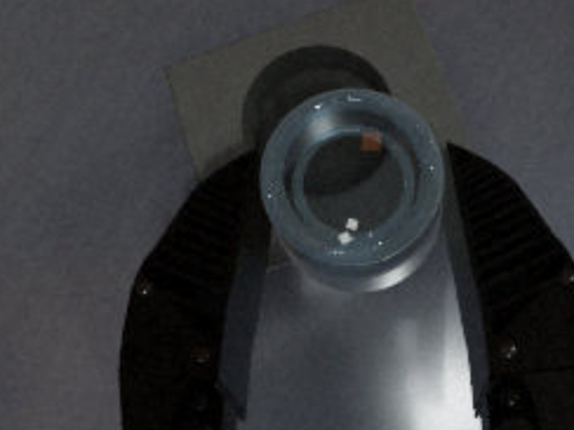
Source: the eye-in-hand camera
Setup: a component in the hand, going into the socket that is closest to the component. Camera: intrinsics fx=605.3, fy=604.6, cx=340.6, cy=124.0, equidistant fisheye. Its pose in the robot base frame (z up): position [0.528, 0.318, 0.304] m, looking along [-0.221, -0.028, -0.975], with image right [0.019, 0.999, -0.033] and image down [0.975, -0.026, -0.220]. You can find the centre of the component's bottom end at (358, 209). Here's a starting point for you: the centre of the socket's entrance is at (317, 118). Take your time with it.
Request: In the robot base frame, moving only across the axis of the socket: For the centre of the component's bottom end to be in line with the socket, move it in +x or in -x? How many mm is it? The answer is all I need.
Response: -x, 31.2 mm
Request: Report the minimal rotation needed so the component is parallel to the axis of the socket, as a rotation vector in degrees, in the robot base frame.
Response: [-2, 7, 0]
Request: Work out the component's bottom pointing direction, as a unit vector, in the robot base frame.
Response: [0.13, 0.03, -0.99]
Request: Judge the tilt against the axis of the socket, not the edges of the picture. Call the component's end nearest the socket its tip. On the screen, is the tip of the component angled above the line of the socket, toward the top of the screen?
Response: No
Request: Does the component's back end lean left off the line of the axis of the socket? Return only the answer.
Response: yes
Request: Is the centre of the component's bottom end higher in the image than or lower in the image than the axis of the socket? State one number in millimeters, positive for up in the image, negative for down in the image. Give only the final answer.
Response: -30.9
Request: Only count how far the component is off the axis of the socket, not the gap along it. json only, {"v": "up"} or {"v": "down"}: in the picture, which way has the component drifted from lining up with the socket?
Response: {"v": "down"}
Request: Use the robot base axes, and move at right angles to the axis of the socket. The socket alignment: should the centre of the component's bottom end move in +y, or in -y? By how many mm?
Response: -y, 12.6 mm
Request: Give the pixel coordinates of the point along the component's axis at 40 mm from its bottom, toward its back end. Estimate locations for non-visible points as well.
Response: (351, 174)
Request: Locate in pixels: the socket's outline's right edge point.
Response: (396, 118)
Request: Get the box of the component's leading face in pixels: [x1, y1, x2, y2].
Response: [276, 131, 441, 291]
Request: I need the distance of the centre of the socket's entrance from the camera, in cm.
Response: 19.9 cm
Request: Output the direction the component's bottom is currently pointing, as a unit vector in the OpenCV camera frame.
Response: [0.06, 0.34, 0.94]
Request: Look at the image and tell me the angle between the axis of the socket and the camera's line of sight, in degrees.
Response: 14°
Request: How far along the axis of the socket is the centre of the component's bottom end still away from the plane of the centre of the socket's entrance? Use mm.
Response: Can't tell exactly when looking along the axis: roughly 9 to 30 mm. A look from the side would settle it.
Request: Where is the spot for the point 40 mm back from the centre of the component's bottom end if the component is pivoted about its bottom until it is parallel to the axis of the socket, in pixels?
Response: (357, 195)
